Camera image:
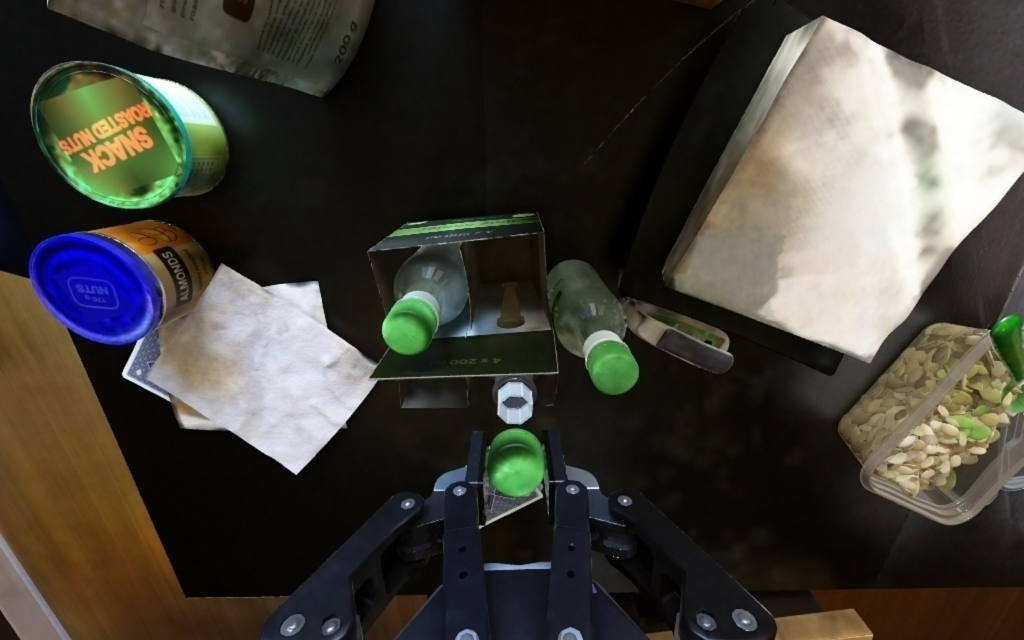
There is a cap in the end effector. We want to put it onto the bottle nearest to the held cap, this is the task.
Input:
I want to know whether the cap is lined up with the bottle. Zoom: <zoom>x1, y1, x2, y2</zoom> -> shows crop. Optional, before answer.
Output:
<zoom>450, 350, 600, 500</zoom>
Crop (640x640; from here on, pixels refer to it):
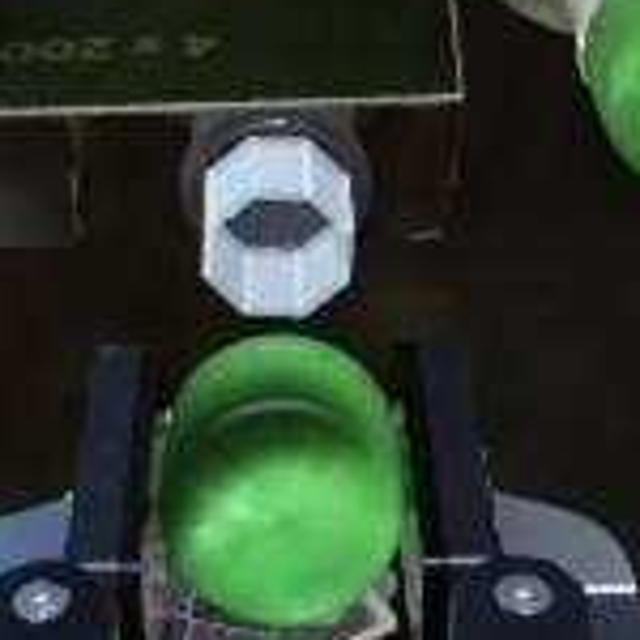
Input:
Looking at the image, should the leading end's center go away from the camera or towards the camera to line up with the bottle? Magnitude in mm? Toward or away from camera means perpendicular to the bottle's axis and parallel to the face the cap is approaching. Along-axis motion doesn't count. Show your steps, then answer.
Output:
Leading end at (281, 445), bottle at (277, 253)
Gap along the axis ≈ 34.6 mm
Pushed straight on, it lands at (276, 265)
Its miss has a component of 11.6 px away from the camera
Scale that way ≈ 6.53 px/mm
Offset = 11.6 / 6.53 = 1.8 mm
=> Towards, 1.8 mm
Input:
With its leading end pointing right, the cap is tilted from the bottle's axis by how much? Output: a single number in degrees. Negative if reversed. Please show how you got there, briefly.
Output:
Leading end at (281, 445)
10 mm back along its center line: (281, 486)
If it were straight, that would be at (283, 508)
The difference has a component of 0.6 px left
At about 9.43 px/mm, that's 0.6 / 9.43 = 0.1 mm
Its tail end leans asin(0.1 / 10) = 1° that way, so its leading end points right
=> 1
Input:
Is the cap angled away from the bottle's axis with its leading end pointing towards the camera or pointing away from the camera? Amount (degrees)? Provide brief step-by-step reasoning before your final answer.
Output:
If it were straight, the cap would be seen about 40° from end-on
It's seen about 24° from end-on
Its tail end leans 40 - 24 = 16° towards the camera, so its leading end points away from the camera
=> Away, 16°
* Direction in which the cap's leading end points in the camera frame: [0.00, -0.11, 0.99]
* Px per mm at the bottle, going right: 7.7
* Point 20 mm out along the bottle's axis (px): (280, 350)
